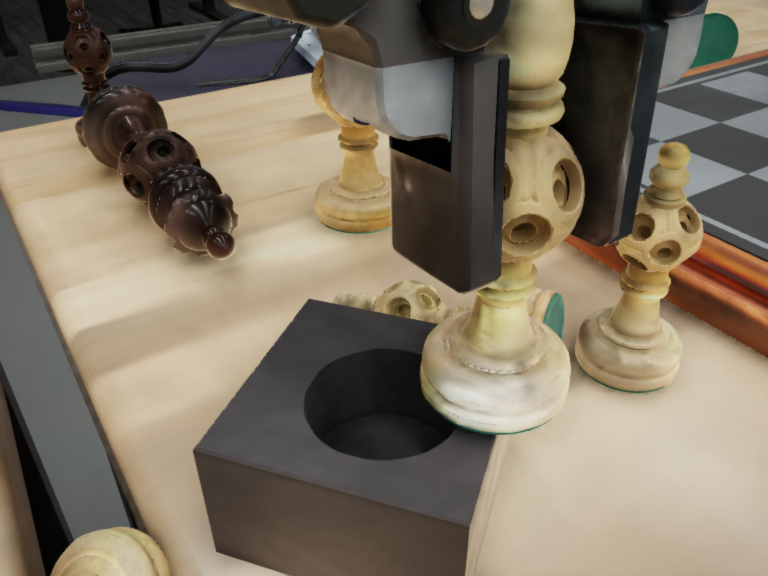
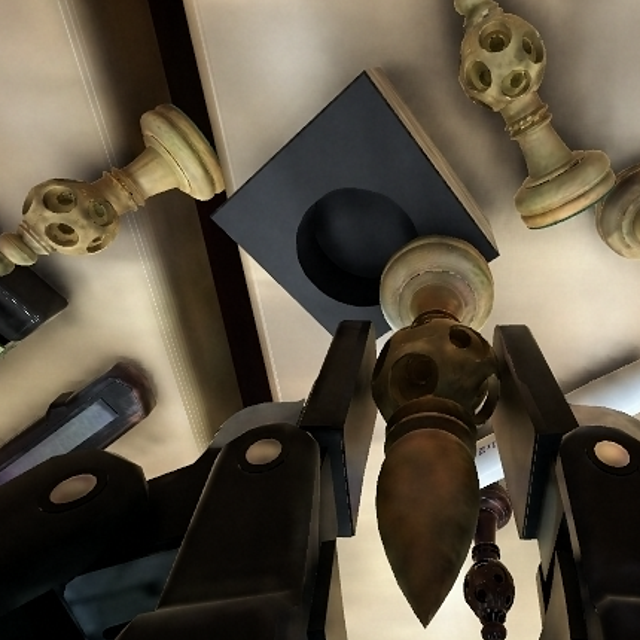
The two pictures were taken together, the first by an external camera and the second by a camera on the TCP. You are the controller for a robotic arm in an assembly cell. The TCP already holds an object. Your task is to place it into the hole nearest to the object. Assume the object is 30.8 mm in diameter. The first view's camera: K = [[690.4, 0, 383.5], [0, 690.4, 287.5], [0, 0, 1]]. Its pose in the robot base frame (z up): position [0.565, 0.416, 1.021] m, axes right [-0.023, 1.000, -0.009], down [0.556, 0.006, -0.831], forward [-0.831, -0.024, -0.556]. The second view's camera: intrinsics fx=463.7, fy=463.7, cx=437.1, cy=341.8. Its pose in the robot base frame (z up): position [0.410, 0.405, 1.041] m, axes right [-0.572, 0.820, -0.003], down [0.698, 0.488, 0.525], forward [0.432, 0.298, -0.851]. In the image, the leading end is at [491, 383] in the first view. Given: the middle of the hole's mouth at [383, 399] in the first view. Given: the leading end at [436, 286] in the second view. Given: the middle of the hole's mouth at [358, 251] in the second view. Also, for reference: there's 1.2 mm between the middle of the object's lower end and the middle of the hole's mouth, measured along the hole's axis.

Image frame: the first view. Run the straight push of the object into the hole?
Not yet. Move the object 22 mm to the left and 6 mm toward the viewer. Then slide it straight in.
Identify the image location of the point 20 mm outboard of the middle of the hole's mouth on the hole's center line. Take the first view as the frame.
[382, 321]
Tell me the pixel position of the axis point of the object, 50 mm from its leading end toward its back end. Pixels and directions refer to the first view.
[515, 161]
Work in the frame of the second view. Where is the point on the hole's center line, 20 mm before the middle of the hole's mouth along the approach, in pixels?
[346, 282]
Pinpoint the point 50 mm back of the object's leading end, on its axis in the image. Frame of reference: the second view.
[436, 401]
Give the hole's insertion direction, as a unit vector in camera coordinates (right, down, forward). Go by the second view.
[0.00, -0.53, 0.85]
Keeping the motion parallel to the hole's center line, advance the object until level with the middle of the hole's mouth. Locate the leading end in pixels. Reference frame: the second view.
[436, 285]
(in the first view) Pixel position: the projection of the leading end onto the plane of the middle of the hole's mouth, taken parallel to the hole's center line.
[491, 387]
